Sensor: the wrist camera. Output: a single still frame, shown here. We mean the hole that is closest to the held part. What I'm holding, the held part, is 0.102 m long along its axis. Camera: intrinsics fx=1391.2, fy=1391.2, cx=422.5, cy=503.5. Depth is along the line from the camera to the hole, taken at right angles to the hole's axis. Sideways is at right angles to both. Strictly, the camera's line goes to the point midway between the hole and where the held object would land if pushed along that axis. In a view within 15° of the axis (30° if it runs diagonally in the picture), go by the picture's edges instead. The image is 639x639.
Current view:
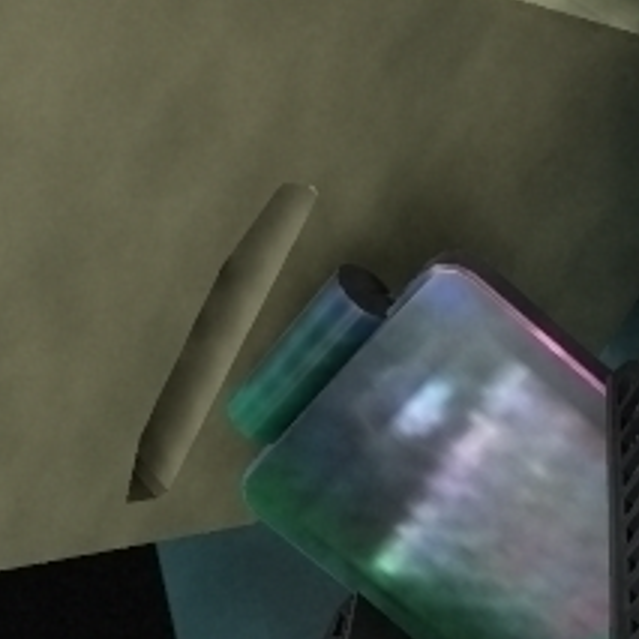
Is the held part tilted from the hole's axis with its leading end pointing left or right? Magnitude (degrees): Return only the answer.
left, 7°

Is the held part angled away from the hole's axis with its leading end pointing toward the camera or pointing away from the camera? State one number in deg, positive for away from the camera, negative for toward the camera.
-33

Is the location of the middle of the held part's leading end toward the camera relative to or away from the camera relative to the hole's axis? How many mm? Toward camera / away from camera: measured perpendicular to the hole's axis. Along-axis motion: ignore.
toward, 0.6 mm
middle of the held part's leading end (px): x=282, y=335
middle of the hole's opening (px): x=209, y=353
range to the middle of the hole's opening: 18.4 cm
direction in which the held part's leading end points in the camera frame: [-0.76, -0.63, -0.17]
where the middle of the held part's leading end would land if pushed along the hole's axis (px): x=254, y=307
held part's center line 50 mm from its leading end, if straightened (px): x=544, y=605
